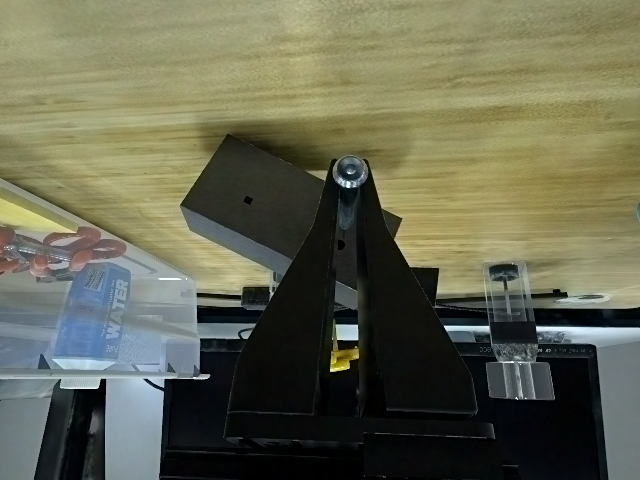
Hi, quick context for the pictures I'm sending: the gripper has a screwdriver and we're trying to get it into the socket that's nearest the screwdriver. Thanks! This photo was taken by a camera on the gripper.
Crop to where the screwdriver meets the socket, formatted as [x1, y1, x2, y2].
[300, 190, 400, 290]
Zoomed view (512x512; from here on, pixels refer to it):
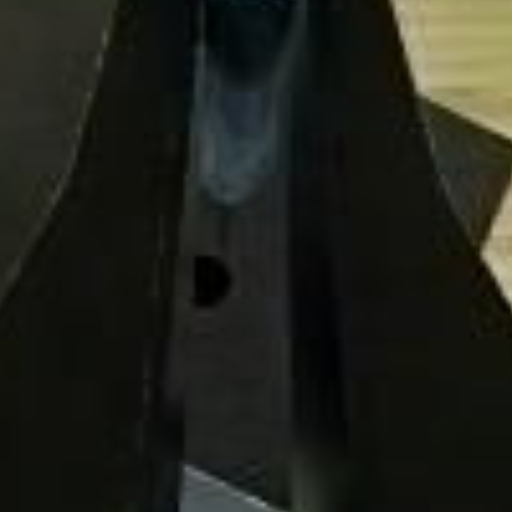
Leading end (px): (222, 248)
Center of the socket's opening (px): (204, 280)
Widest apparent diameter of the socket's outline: 54 px
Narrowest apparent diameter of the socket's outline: 50 px
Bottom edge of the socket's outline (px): (204, 306)
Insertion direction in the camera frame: [-0.16, 0.33, 0.93]
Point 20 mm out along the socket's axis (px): (246, 217)
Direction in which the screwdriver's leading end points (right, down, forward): [0.03, 0.23, 0.97]
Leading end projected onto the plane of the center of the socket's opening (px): (200, 282)
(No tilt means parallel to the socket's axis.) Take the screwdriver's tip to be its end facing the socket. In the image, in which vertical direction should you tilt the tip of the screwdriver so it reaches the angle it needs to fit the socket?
Down
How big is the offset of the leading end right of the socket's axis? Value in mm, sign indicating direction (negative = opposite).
-0.4
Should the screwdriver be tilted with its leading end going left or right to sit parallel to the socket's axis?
Left
